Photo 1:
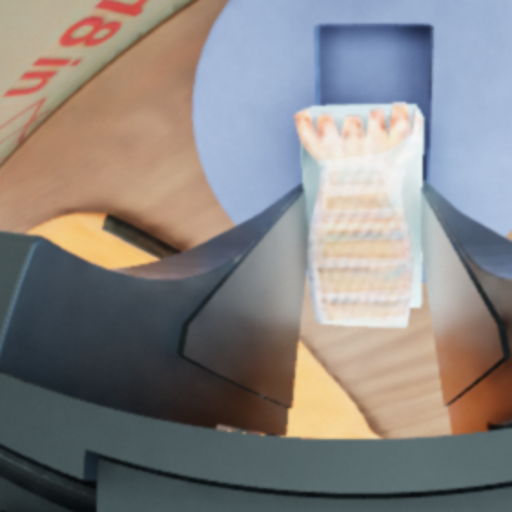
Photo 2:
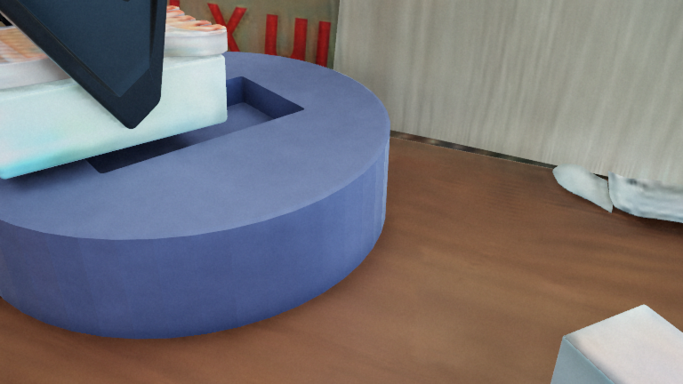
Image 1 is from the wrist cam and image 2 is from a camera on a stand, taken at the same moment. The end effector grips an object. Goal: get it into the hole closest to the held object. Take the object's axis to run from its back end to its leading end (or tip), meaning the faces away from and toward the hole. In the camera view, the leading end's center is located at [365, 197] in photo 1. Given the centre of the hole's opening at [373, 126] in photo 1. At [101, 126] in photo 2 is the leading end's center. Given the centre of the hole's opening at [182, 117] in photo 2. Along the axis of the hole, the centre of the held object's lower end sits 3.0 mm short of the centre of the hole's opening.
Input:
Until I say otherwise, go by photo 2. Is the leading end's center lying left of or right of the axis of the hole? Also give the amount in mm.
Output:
left, 24.7 mm
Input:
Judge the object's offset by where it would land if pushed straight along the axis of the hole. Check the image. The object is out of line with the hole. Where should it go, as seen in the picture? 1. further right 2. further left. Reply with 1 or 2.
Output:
1
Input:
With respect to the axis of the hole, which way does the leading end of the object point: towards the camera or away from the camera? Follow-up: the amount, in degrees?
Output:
0.0 deg
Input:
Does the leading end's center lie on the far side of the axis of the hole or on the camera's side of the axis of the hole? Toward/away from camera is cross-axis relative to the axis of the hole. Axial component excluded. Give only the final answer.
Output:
camera's side
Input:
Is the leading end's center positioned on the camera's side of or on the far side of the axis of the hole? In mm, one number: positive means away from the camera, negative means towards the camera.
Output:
-6.5
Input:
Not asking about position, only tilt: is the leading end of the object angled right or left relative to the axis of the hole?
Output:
left
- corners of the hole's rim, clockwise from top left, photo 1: [314, 24], [433, 24], [428, 218], [321, 218]
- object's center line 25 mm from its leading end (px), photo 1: [363, 226]
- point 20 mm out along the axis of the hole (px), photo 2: [174, 58]
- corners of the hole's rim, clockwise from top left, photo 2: [51, 125], [241, 75], [305, 109], [100, 174]
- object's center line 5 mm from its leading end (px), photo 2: [99, 111]
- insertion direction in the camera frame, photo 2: [-0.01, 0.86, 0.52]
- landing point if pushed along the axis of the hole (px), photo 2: [103, 135]
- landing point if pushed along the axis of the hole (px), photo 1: [366, 194]
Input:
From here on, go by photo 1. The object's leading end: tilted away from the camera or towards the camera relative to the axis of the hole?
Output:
away
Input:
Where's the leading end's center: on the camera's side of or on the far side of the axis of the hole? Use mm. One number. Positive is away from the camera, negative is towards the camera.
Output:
25.5
